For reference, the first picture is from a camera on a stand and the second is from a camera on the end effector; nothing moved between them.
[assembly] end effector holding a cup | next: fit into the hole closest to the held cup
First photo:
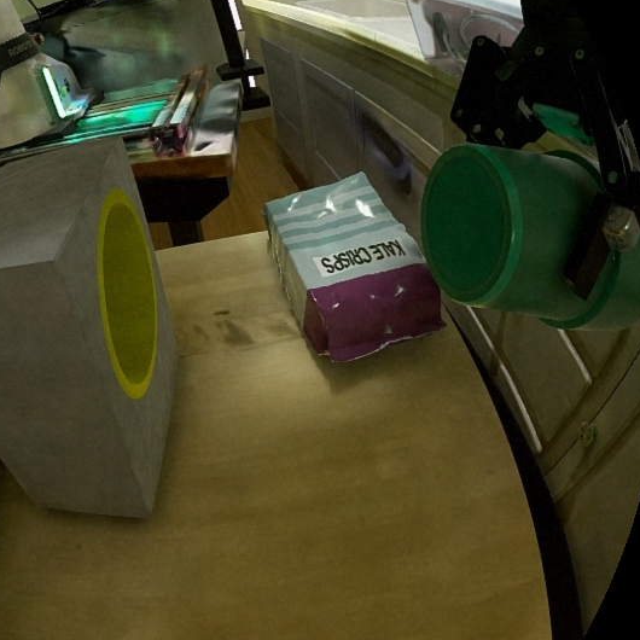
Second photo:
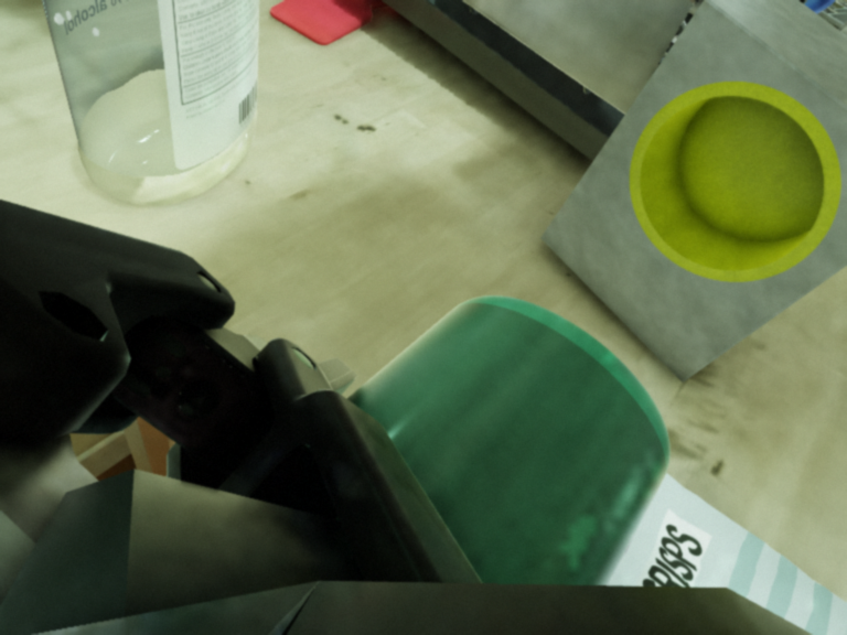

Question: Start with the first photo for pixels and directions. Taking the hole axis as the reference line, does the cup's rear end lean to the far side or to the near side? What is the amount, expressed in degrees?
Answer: Far side, 15°
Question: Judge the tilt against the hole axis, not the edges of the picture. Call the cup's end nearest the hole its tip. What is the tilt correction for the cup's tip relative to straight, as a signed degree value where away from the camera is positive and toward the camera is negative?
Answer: +15°
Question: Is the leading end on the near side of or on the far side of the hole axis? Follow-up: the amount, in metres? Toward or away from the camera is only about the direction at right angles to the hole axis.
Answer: Far side, 0.014 m
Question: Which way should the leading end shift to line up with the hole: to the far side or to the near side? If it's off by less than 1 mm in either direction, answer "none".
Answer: Near side
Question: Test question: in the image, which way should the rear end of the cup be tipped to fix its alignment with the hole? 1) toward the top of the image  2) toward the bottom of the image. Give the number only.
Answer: 1
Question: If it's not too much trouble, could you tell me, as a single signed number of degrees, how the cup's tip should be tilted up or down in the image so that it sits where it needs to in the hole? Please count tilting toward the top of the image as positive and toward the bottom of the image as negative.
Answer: -5°
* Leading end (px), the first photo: (461, 223)
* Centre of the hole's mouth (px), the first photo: (133, 293)
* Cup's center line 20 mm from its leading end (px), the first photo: (490, 227)
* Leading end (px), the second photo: (552, 390)
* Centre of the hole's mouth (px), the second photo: (722, 188)
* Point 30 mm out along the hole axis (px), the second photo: (686, 212)
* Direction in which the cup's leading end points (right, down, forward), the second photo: [0.65, -0.64, 0.40]
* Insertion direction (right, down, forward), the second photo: [0.72, -0.42, 0.55]
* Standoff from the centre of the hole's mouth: 0.142 m
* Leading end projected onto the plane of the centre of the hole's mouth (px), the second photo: (774, 211)
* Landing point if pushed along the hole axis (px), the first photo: (137, 250)
